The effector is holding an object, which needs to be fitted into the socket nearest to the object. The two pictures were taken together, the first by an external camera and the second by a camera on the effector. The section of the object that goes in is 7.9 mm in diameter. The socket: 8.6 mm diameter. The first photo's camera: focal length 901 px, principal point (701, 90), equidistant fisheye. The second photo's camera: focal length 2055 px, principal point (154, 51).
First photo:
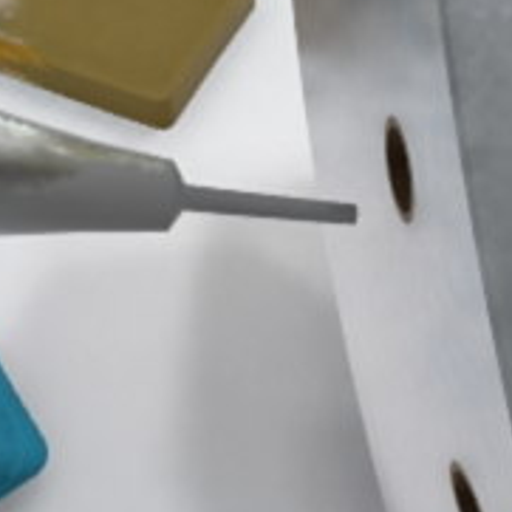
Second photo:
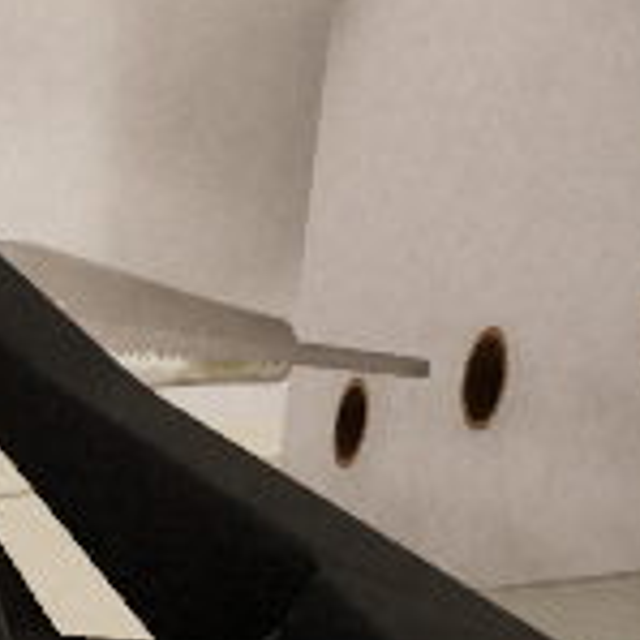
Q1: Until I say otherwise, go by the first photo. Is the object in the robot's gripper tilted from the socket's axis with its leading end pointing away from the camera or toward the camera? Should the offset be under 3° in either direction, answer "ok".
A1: Away
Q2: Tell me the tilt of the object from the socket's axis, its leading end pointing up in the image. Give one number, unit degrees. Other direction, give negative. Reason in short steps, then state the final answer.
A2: Leading end at (354, 214)
30 mm back along its center line: (40, 179)
If it were straight, that would be at (47, 263)
The difference has a component of 83.1 px up in the image
At about 11.59 px/mm, that's 83.1 / 11.59 = 7.2 mm
Its rear end leans asin(7.2 / 30) = 14° that way, so its leading end points down in the image
So: -14
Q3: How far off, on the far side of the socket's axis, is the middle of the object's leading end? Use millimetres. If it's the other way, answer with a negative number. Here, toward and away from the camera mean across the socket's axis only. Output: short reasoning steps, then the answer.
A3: The first photo: leading end at (354, 214), socket at (398, 169)
The second photo: leading end at (424, 368), socket at (484, 379)
Let g be the gap along the axis, d the offset away from the first photo's camera, and s the offset downward in the first photo
s ≈ 3.5 mm
In the first photo it looks 4.9 mm out along the axis: 0.97 g + 0.23 d = 4.9
In the second photo it looks 0.2 mm across the axis (down is positive): -0.97 d + 0.25 s = 0.2
Solving: g = 4.9 mm, d = 0.7 mm
So: 0.7
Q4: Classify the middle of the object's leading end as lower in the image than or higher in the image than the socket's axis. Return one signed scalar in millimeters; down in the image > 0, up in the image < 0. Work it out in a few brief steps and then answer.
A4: Leading end at (354, 214), socket at (398, 169)
Gap along the axis ≈ 4.9 mm
Pushed straight in, it lands at (403, 206)
Its miss has a component of 36.7 px down in the image
Scale that way ≈ 10.42 px/mm
Offset = 36.7 / 10.42 = 3.5 mm
So: 3.5
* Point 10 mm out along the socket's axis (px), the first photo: (297, 185)
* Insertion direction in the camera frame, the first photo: [0.83, -0.12, 0.55]
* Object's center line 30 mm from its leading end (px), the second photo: (170, 338)
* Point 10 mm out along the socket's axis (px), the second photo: (391, 359)
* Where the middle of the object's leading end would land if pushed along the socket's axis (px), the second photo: (469, 378)
